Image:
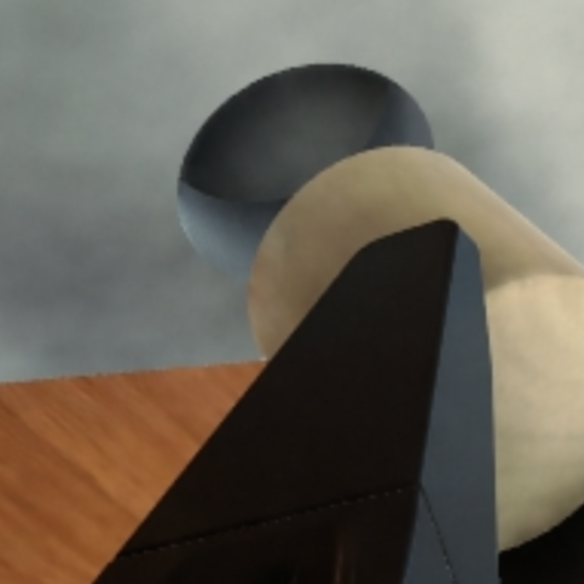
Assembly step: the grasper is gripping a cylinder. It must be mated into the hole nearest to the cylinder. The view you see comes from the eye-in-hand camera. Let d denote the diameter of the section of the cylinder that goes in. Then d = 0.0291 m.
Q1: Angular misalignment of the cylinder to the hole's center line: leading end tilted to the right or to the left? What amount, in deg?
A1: 11 deg left
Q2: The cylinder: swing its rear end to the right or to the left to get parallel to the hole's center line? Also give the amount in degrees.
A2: 11 deg left
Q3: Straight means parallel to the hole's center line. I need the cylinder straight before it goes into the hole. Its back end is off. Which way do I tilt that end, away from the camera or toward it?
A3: Away from the camera.
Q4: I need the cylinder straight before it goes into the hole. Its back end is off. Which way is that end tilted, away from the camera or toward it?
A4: Toward the camera.
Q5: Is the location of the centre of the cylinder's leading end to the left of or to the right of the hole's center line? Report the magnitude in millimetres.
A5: 1.9 mm right
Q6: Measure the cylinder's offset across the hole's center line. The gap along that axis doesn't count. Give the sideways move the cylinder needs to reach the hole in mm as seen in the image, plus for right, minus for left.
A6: -1.9 mm
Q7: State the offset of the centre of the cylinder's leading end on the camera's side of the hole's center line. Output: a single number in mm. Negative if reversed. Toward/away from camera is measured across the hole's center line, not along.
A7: -1.5
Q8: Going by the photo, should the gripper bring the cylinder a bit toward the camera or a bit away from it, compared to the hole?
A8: A bit toward the camera, 1.5 mm.
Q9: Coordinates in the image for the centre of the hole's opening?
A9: x=309, y=179
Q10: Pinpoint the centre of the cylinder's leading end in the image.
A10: x=373, y=270
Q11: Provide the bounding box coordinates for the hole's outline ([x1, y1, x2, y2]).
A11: [178, 63, 434, 286]
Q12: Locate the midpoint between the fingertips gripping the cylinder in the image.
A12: x=496, y=327
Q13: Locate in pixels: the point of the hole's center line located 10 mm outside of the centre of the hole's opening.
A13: x=333, y=228
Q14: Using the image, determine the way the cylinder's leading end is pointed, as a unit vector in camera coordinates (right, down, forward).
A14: [-0.48, -0.34, 0.81]
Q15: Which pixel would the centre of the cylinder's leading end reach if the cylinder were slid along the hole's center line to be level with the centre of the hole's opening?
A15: x=328, y=181
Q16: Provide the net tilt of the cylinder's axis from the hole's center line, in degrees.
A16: 11
